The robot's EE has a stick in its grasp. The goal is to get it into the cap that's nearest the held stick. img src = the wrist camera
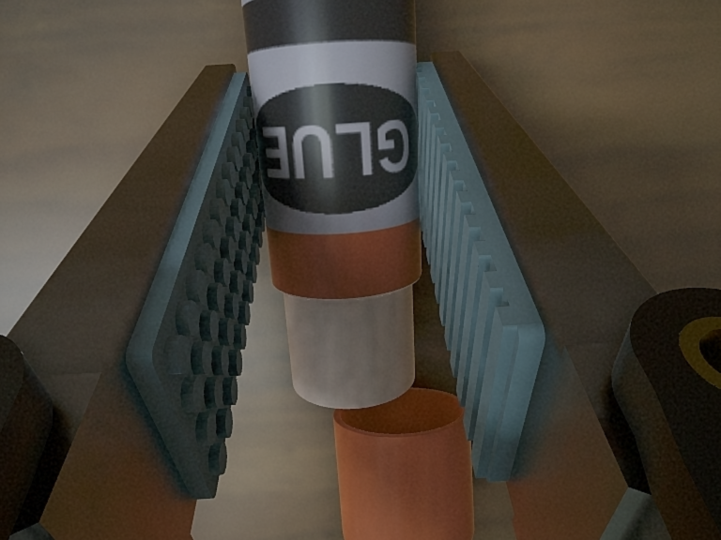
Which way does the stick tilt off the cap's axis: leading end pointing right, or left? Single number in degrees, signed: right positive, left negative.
-0.6
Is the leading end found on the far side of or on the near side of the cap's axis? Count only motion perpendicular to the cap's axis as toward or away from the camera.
Near side
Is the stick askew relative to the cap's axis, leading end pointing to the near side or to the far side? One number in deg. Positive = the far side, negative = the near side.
11.4
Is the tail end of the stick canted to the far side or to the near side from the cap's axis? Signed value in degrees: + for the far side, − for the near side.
-11.4
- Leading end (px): (353, 376)
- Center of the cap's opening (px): (400, 409)
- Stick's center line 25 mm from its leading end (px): (345, 247)
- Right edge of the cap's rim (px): (461, 405)
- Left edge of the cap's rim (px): (339, 412)
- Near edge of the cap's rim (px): (405, 433)
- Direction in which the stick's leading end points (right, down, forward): [0.06, 0.96, 0.29]
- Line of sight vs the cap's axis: 69.8°
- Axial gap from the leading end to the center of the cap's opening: 7.6 mm
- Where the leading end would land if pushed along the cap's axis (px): (356, 415)
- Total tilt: 11.4°
